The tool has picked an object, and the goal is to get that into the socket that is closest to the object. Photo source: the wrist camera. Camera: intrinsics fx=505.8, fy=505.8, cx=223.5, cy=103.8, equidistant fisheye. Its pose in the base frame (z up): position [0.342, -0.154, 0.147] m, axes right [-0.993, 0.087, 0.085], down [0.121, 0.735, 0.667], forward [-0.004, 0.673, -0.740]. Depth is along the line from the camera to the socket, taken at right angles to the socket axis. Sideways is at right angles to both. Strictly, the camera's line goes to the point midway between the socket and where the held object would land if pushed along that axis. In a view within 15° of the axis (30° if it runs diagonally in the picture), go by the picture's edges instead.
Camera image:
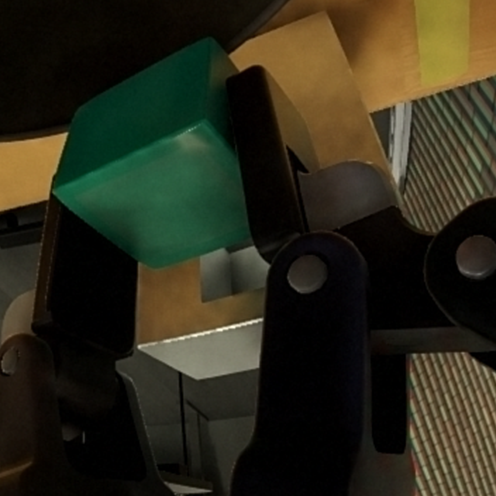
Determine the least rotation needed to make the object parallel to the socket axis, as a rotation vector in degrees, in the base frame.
[-3, -1, -6]
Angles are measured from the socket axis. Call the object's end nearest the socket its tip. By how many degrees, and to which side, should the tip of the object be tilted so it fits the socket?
4° to the left
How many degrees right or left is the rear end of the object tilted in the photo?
4° left.
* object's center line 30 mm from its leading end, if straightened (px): (155, 122)
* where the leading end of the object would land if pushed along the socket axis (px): (252, 243)
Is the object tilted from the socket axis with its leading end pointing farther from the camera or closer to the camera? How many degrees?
closer, 6°
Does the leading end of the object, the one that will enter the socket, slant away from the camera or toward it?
toward
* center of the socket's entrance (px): (266, 239)
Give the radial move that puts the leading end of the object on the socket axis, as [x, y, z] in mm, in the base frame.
[-3.6, -1.3, 0.2]
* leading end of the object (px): (223, 208)
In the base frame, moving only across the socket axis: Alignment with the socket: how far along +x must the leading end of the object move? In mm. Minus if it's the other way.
-3.6
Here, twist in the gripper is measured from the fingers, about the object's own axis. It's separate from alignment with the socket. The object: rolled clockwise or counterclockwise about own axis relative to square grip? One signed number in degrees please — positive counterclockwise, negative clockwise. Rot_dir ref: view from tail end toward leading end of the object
-1
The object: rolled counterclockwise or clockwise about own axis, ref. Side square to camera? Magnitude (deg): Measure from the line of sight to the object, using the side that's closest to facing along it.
clockwise, 30°
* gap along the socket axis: 17.1 mm
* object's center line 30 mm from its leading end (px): (142, 121)
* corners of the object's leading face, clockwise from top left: (160, 196), (289, 141), (304, 222), (155, 275)
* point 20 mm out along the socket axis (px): (234, 196)
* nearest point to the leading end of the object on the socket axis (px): (239, 203)
